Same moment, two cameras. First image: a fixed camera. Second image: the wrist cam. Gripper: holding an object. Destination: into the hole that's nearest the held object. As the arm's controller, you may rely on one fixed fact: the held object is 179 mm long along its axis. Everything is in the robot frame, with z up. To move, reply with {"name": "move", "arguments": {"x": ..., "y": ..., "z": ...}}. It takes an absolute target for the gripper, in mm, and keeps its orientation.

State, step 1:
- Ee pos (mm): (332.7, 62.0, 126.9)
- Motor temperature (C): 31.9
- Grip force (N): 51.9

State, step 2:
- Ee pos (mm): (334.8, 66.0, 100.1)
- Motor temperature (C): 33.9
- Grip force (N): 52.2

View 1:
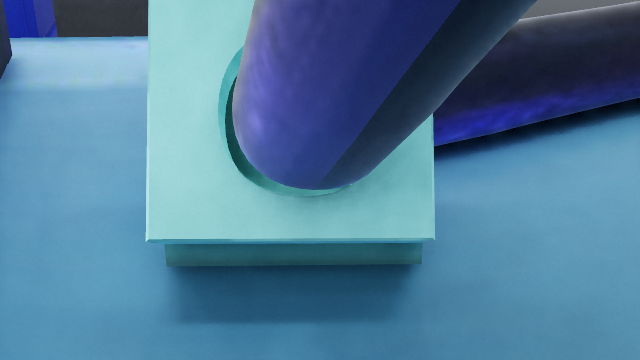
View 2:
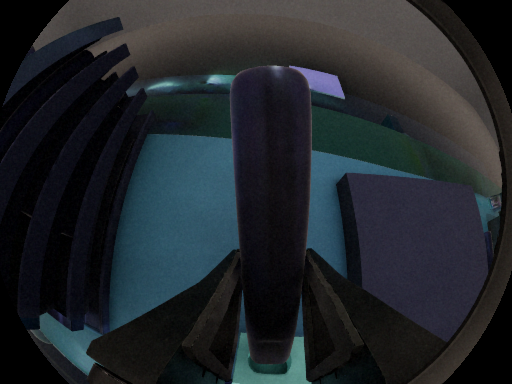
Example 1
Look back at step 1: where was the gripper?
(332.7, 62.0, 126.9)

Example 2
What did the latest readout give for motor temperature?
33.9 C

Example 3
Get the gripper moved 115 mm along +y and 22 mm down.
{"name": "move", "arguments": {"x": 334.8, "y": 181.0, "z": 78.1}}
